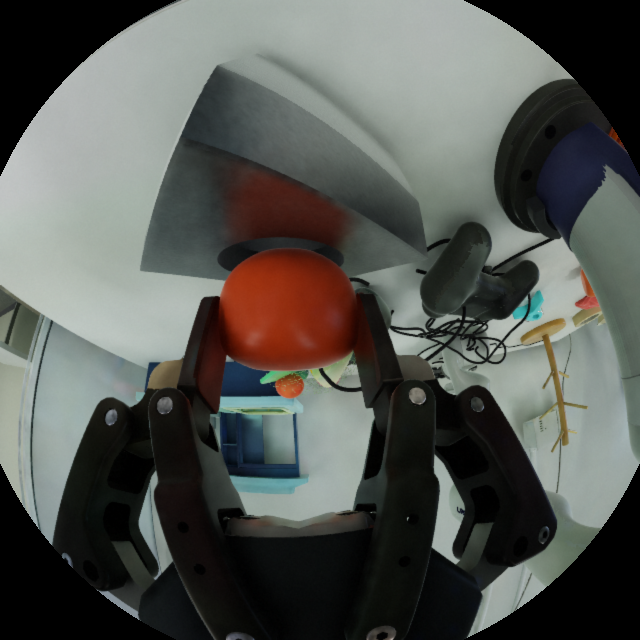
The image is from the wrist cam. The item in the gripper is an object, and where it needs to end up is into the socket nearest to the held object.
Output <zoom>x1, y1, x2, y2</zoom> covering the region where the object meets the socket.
<zoom>160, 160, 470, 470</zoom>
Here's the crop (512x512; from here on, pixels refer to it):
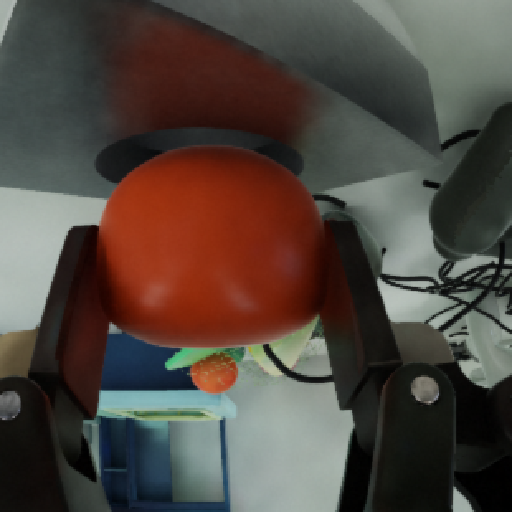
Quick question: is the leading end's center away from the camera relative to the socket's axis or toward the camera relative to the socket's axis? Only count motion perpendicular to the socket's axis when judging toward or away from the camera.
toward
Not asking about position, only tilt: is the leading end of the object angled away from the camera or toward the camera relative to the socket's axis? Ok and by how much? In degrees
toward, 0.7°
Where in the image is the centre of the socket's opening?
(199, 170)
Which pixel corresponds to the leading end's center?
(210, 165)
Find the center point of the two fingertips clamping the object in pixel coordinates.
(211, 243)
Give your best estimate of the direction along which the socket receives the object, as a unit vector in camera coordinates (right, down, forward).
[-0.02, -1.00, 0.08]
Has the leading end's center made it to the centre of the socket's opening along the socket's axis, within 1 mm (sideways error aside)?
yes
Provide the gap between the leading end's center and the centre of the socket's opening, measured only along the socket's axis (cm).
0.07 cm
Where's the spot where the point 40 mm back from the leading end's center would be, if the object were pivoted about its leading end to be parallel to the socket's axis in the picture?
(211, 325)
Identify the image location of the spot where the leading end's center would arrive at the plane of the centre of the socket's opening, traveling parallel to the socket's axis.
(210, 163)
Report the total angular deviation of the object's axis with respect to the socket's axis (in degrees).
0.8°
